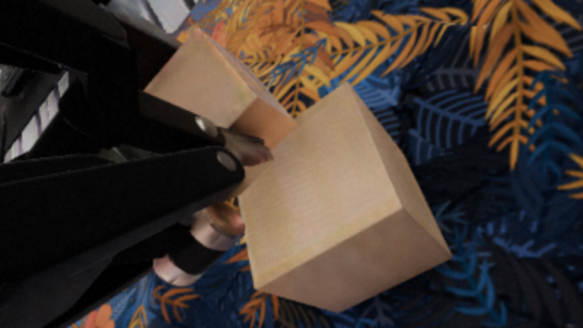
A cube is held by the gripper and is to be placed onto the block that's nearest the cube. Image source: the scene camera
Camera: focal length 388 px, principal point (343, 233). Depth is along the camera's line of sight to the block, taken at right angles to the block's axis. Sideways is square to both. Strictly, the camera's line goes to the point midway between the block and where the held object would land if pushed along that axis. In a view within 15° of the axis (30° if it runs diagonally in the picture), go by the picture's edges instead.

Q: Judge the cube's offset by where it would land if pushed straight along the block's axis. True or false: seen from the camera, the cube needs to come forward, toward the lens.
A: True
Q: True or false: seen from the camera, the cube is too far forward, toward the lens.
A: False
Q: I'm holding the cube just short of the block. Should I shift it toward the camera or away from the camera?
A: I should shift it toward the camera.
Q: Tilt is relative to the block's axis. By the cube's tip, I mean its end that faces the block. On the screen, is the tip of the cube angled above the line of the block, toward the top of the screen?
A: Yes
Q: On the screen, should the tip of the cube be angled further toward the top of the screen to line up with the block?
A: No
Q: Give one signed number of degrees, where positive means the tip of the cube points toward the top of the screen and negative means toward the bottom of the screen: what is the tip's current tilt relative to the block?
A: 7
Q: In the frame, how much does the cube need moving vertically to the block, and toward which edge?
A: 4 mm, toward the bottom edge
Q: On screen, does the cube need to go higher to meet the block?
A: No
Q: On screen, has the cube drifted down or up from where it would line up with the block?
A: Up
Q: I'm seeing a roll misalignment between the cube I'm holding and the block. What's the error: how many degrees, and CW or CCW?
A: 14° CCW
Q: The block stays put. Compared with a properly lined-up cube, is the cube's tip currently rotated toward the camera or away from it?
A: The tip is rotated 24° away from the camera.
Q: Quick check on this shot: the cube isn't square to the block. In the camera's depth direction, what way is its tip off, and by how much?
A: Away from the camera, 24°
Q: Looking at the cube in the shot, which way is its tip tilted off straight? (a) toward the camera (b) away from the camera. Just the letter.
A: b
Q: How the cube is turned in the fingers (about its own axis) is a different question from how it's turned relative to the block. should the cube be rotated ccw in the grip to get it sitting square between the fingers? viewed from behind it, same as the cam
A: no
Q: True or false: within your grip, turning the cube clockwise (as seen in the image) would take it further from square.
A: False
